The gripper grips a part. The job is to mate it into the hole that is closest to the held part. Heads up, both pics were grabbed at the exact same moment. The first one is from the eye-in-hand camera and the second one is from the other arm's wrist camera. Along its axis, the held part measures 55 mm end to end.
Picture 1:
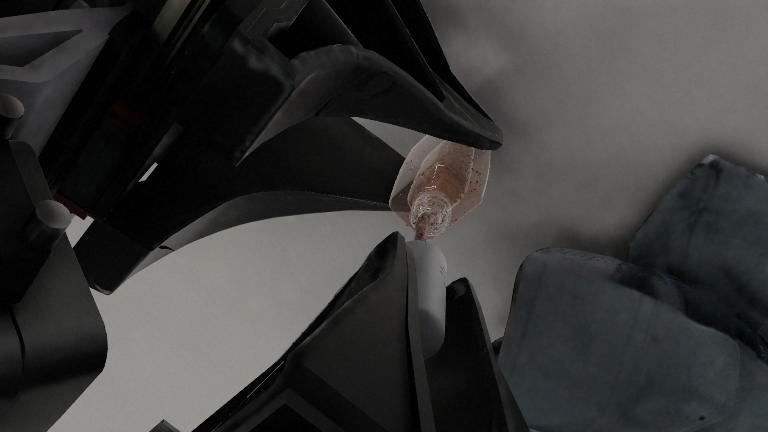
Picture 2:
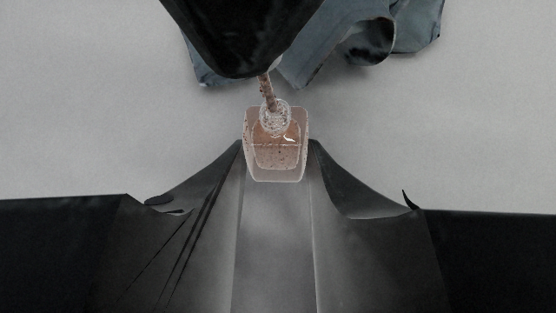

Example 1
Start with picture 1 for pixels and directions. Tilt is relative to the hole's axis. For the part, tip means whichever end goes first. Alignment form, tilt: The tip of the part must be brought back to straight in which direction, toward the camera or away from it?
The tip must be brought back 9° toward the camera.
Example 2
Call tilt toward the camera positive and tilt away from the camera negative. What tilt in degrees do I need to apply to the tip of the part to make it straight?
+9°
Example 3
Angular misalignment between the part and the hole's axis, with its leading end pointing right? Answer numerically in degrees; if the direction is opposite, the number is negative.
-5
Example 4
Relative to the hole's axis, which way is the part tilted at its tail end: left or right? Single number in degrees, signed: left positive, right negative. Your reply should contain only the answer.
-5
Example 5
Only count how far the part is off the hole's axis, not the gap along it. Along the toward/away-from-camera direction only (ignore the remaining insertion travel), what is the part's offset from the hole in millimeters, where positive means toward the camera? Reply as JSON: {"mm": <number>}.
{"mm": 1.7}
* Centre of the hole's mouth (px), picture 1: x=428, y=221
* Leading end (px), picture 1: x=422, y=220
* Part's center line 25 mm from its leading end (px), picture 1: x=418, y=265
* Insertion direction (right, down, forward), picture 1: [0.21, -0.54, 0.81]
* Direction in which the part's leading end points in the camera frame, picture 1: [0.10, -0.44, 0.89]
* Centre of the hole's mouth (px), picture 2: x=274, y=109
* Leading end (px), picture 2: x=272, y=109
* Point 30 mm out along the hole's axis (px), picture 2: x=273, y=42
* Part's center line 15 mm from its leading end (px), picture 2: x=263, y=80
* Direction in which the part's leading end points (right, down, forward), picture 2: [0.17, 0.45, 0.88]
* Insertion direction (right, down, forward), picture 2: [0.00, 0.45, 0.89]
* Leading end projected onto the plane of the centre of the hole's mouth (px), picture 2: x=272, y=114
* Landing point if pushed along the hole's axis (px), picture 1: x=424, y=215
